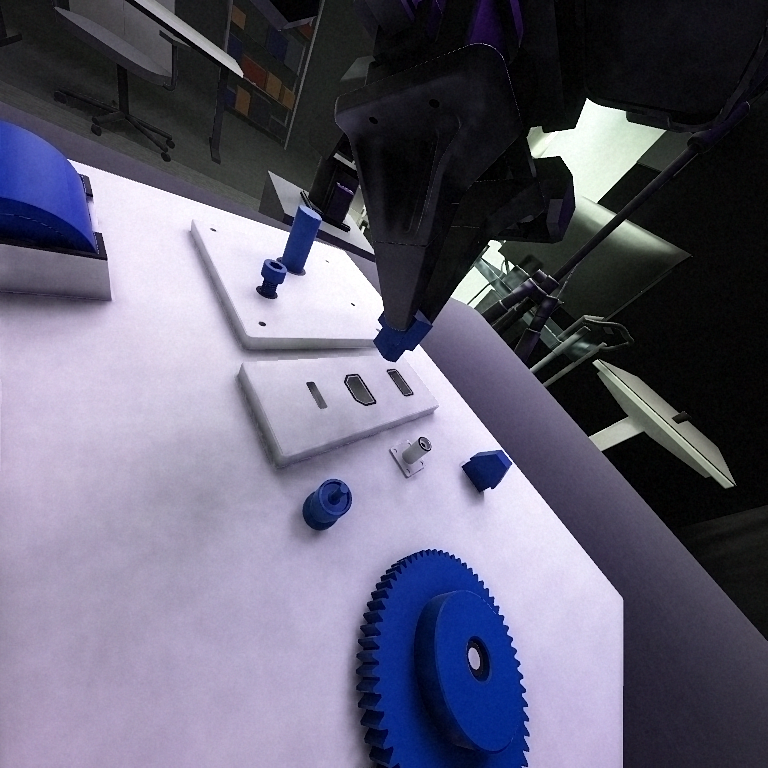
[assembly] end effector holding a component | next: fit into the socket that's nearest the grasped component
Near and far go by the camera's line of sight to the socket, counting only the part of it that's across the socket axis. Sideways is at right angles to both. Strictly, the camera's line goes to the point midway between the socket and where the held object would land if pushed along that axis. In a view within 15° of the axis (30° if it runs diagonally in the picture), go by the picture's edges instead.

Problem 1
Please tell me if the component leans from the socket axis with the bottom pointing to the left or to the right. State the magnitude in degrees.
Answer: 0 degrees

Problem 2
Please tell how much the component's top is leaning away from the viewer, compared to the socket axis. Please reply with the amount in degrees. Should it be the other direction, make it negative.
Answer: 6

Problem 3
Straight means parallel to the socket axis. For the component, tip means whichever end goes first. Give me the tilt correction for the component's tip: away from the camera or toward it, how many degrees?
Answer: Away from the camera, 6°

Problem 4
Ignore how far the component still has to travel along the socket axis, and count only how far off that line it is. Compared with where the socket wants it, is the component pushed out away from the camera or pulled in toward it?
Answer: Pushed out

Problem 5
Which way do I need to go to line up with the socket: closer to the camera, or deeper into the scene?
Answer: Closer to the camera.

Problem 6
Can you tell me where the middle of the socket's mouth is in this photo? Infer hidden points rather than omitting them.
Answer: (358, 389)

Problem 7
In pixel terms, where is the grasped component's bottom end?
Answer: (383, 350)

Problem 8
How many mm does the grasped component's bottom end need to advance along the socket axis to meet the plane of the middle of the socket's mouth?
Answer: 27 mm

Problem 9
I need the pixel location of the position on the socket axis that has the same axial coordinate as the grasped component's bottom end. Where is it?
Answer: (383, 356)

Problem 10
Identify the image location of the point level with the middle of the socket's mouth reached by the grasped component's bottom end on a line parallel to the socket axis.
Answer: (359, 383)
